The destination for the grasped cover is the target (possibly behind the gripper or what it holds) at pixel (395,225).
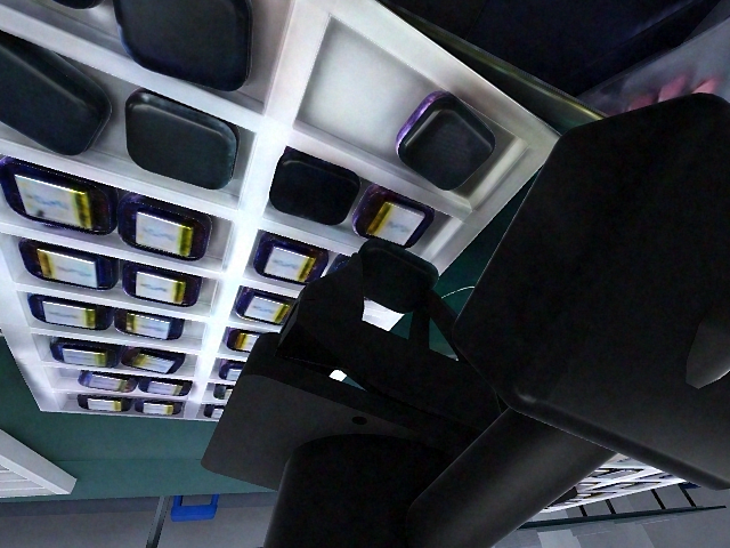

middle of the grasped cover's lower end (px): (391, 277)
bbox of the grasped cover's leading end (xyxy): [339, 231, 446, 317]
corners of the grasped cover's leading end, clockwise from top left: (369, 231), (446, 270), (409, 317), (339, 284)
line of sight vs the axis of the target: 39.7°
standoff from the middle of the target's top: 38.3 mm
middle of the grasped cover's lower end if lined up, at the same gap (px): (406, 269)
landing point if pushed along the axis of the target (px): (381, 233)
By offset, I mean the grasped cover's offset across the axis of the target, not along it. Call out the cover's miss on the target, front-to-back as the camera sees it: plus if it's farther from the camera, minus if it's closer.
+3.8 mm
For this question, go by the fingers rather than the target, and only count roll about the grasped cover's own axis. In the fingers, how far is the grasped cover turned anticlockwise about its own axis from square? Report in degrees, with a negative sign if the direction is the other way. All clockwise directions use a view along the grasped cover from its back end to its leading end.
0.8
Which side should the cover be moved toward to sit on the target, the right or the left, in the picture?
right
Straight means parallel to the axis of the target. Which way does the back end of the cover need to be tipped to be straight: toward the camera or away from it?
The back end needs to be tipped away from the camera.
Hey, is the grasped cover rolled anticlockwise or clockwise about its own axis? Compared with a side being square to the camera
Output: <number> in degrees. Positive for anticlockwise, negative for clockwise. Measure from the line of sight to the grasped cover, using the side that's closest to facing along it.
-23.7
